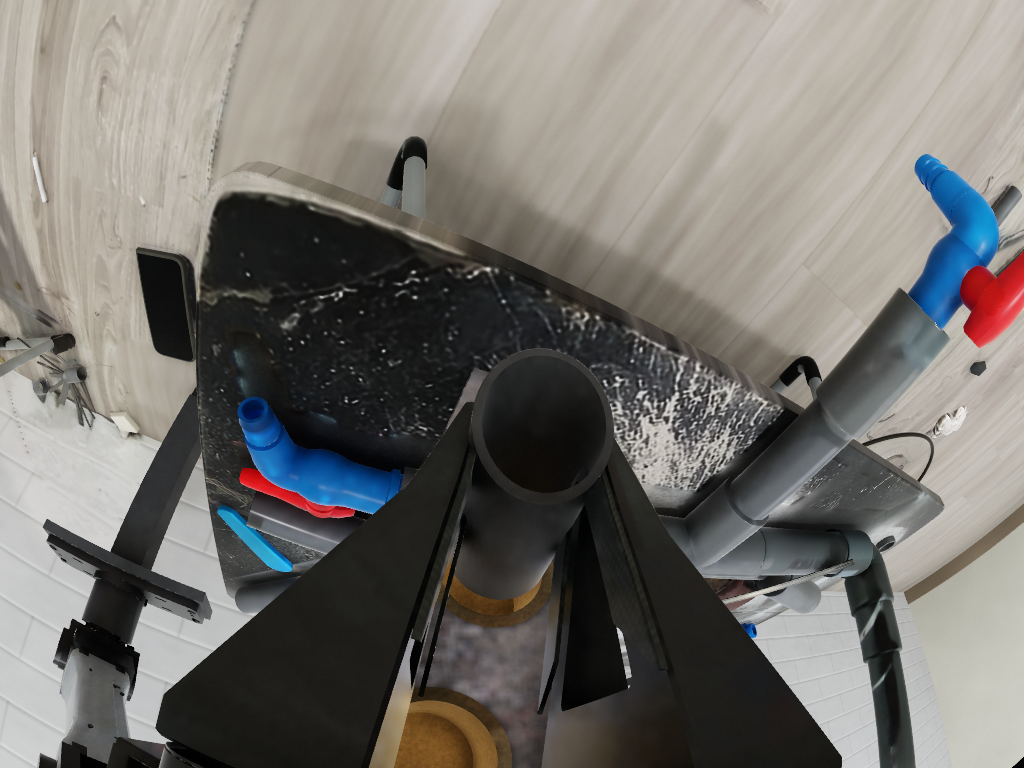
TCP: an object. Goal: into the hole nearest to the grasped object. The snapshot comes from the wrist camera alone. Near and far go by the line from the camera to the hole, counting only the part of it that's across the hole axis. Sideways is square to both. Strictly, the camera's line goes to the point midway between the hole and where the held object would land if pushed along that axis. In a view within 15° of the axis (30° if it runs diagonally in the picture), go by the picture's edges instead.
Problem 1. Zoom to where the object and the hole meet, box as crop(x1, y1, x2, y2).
crop(350, 350, 660, 660)
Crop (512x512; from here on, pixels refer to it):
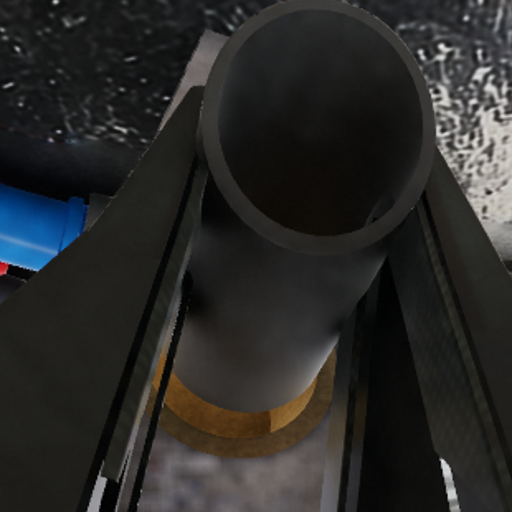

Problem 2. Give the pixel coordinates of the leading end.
(243, 337)

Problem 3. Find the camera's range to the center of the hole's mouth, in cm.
12.9 cm

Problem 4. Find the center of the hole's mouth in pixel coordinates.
(233, 355)

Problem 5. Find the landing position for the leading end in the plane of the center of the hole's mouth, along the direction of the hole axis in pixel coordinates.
(238, 347)

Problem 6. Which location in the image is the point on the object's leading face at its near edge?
(207, 403)

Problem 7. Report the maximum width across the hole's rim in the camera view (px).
176

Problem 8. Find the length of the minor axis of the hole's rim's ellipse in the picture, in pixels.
153

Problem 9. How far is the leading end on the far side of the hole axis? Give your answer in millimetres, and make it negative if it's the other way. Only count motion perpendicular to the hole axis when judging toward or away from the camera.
1.8

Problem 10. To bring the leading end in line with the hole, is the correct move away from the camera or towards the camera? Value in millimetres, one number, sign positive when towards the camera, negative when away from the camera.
1.8

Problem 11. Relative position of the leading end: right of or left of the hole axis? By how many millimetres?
0.1 mm right

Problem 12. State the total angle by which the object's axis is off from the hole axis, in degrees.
4
